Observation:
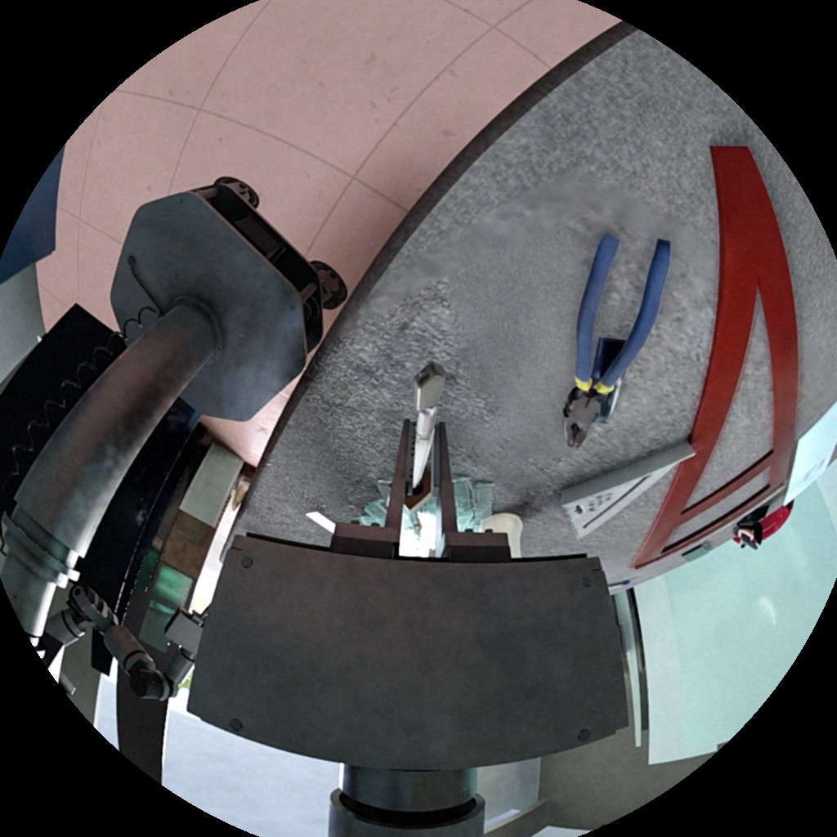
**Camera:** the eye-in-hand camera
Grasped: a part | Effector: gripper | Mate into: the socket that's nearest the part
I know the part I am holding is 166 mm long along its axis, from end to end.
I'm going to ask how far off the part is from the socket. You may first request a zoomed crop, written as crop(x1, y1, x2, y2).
crop(360, 440, 460, 540)
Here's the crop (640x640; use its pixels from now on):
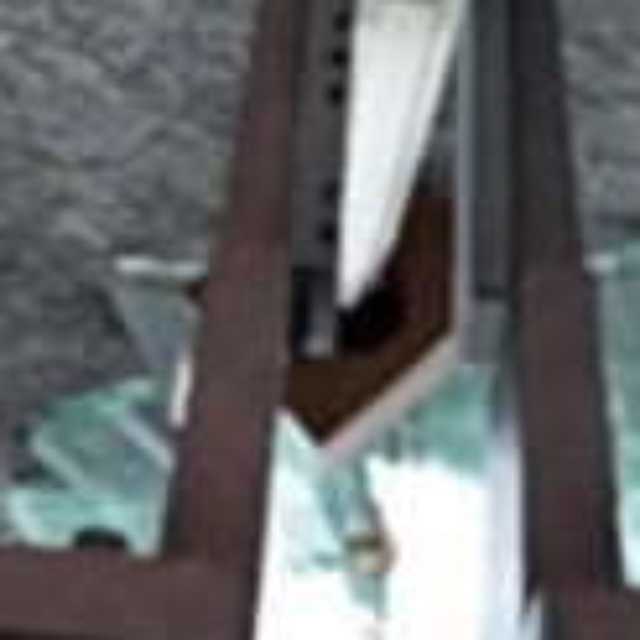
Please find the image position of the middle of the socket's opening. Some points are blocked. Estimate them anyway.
[352, 299]
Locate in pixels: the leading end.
[341, 283]
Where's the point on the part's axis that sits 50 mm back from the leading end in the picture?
[366, 166]
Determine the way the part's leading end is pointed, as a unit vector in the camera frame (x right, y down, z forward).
[-0.07, 0.46, 0.88]
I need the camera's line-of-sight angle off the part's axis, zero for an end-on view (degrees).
16 degrees
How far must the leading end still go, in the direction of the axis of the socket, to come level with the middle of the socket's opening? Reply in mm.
Can't tell exactly when looking along the axis: about 0 to 17 mm. A side view would settle it.
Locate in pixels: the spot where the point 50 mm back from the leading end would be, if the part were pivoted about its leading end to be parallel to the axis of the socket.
[323, 213]
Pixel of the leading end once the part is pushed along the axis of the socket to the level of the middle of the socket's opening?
[341, 284]
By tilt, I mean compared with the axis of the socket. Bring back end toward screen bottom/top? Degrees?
Toward screen bottom, 6°
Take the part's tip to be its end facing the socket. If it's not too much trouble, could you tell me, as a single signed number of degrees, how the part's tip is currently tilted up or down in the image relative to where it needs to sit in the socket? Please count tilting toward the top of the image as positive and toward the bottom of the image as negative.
-6°
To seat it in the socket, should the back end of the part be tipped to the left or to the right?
left
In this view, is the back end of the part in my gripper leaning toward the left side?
No
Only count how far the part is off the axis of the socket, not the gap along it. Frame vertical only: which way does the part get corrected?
Toward the bottom
